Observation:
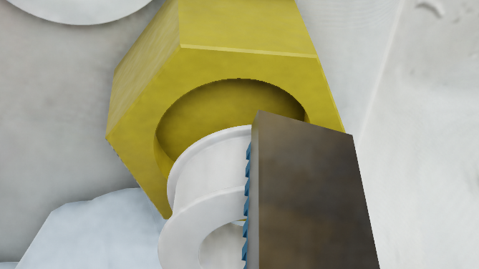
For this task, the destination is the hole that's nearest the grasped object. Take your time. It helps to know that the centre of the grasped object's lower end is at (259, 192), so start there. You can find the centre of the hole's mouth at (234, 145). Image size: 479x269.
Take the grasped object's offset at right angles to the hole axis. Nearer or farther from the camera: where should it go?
farther
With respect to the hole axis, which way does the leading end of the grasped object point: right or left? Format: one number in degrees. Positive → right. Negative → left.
8
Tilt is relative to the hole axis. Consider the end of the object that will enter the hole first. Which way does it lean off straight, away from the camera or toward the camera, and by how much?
Toward the camera, 4°
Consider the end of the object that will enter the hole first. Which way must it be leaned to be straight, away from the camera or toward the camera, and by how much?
Away from the camera, 4°
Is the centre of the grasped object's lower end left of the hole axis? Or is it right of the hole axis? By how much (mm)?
right, 4 mm
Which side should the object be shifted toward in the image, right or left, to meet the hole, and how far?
Left, 4 mm
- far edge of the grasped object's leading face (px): (269, 247)
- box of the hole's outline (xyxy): [153, 78, 312, 202]
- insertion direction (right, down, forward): [-0.12, -0.60, 0.79]
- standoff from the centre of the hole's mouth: 23 mm
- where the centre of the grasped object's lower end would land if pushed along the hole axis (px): (246, 124)
